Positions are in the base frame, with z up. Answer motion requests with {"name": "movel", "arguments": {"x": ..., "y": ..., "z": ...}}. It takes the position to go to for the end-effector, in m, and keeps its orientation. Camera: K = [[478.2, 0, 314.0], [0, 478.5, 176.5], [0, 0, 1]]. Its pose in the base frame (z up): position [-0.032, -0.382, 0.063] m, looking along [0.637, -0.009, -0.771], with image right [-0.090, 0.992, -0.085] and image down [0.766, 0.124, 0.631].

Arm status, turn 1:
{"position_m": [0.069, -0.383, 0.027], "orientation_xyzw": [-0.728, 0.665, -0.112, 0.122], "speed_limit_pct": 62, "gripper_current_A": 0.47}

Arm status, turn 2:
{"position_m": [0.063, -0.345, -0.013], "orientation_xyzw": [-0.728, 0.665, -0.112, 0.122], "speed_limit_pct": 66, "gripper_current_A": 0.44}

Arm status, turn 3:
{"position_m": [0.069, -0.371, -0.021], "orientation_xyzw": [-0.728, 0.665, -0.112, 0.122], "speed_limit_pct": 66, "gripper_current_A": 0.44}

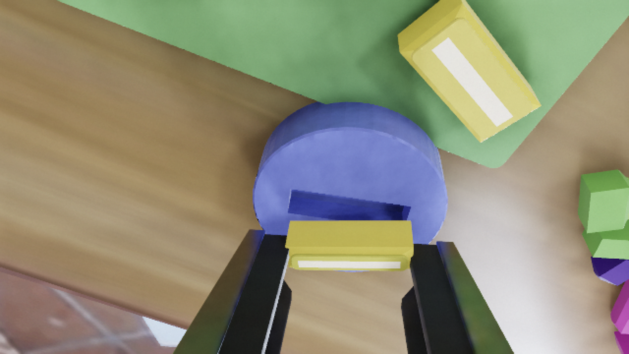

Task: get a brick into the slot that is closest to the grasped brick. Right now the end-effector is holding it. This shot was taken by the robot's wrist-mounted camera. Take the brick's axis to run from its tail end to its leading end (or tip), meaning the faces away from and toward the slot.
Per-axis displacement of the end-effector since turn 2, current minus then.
[0.006, -0.026, -0.008]

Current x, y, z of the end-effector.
[0.069, -0.371, -0.021]

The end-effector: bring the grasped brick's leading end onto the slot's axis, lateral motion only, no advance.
{"name": "movel", "arguments": {"x": 0.067, "y": -0.372, "z": -0.021}}
